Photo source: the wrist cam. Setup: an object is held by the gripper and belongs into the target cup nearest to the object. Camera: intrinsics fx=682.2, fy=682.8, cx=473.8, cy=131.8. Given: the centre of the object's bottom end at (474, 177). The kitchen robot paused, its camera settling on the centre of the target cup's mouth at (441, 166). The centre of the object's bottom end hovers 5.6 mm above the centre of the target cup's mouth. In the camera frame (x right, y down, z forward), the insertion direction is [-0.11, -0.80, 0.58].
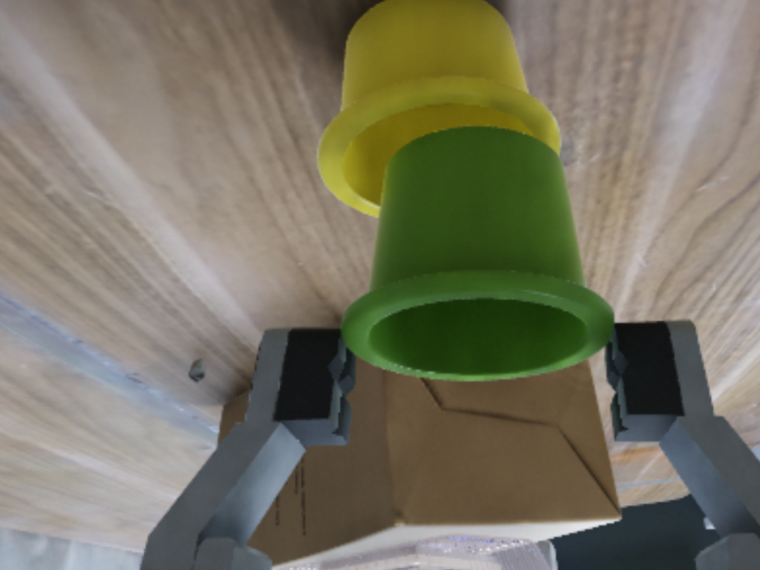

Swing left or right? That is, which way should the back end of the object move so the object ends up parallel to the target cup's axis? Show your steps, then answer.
Leading end at (474, 177)
30 mm back along its center line: (477, 309)
If it were straight, that would be at (492, 308)
The difference has a component of 14.5 px left
At about 5.18 px/mm, that's 14.5 / 5.18 = 2.8 mm
Its back end leans asin(2.8 / 30) = 5° that way, so its leading end points right
=> right

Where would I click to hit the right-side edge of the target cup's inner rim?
(539, 155)

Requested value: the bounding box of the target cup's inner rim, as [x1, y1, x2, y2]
[343, 106, 539, 215]

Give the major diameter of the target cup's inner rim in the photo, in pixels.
197 px

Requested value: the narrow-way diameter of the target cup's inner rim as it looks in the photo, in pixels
107 px

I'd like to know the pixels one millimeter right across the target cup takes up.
4.4

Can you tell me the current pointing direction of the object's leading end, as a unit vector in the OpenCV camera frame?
[-0.02, -0.81, 0.59]

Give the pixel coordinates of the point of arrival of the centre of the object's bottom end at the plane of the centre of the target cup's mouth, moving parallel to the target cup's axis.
(471, 156)

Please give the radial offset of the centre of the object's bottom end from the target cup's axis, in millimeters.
7.5 mm
